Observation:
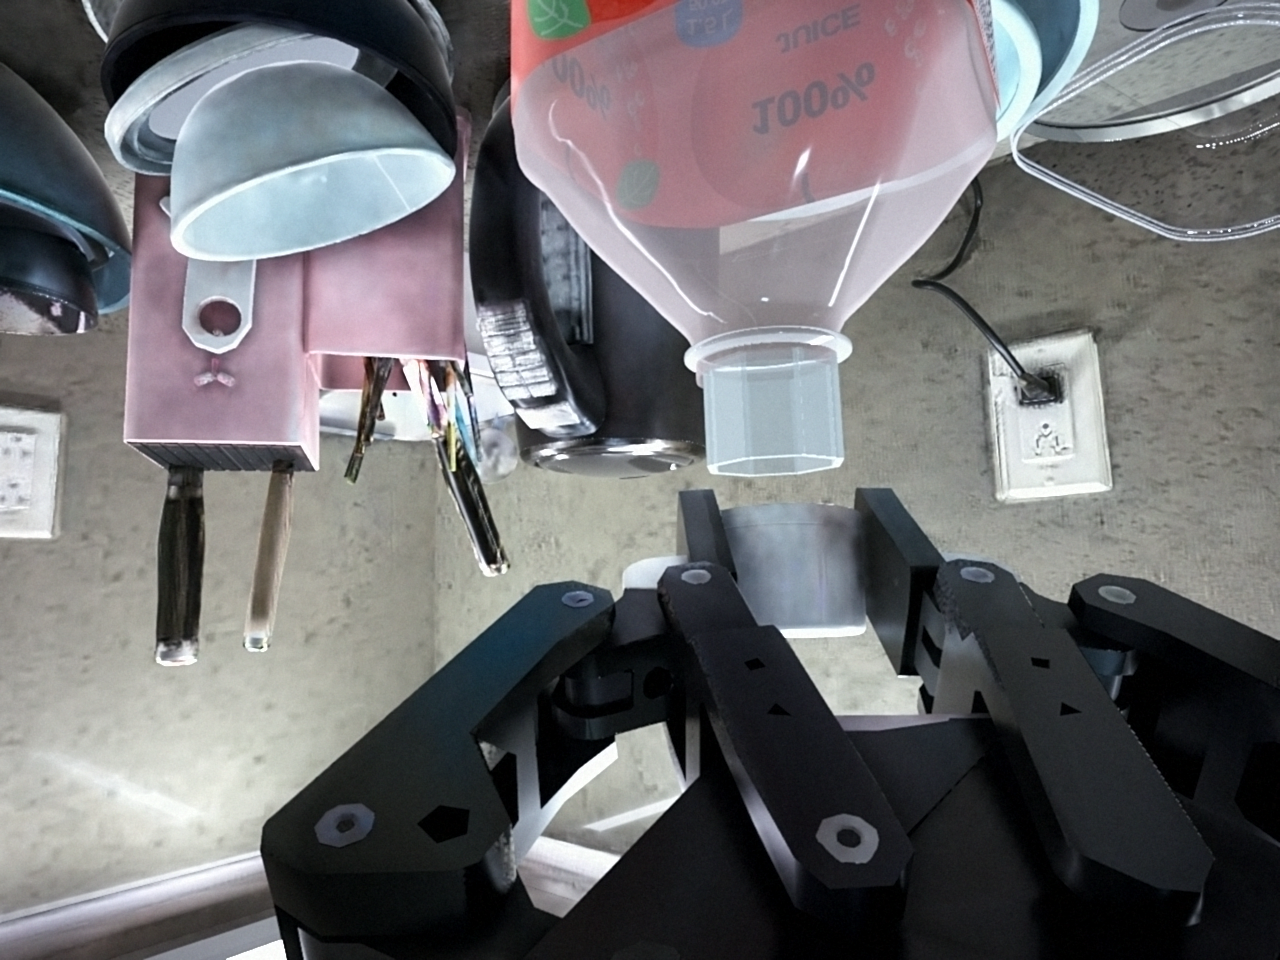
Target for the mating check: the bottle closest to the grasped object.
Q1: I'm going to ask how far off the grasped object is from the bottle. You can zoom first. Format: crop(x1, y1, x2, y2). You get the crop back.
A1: crop(660, 380, 930, 650)
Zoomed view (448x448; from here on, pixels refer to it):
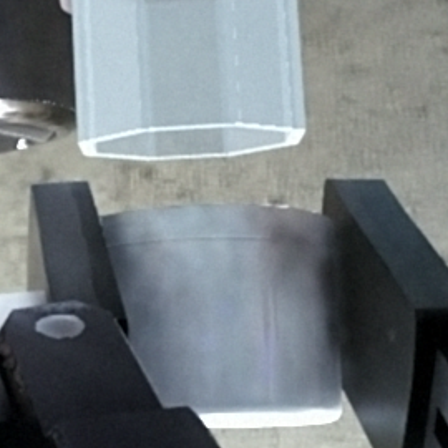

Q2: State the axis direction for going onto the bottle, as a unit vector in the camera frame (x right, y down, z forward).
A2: [-0.03, -0.99, 0.14]

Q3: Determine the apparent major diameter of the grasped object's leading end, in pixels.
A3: 263 px

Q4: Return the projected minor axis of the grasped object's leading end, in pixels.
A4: 48 px

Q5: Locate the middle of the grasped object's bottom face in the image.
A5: (200, 228)

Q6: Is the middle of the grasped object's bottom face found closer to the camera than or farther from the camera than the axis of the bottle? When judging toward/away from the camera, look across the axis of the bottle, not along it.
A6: Farther

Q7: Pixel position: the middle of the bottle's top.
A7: (189, 143)

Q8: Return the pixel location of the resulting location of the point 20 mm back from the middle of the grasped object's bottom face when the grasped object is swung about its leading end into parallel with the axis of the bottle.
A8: (208, 391)

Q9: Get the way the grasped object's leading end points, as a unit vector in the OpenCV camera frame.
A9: [0.00, -0.97, 0.23]

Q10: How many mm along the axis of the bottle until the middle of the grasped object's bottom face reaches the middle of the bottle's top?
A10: 9 mm

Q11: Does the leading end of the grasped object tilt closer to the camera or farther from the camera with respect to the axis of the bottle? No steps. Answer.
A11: Farther

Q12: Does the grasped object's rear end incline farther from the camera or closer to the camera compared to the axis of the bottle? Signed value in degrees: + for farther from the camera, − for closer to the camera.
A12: -6

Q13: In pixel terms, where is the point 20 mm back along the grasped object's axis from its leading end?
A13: (207, 391)

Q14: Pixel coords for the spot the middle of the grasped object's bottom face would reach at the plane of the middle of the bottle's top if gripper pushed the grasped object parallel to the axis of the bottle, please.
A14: (196, 158)

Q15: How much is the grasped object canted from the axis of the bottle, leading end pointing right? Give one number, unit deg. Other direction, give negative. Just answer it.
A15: 0

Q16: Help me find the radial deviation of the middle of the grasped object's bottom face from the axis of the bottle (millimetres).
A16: 13 mm
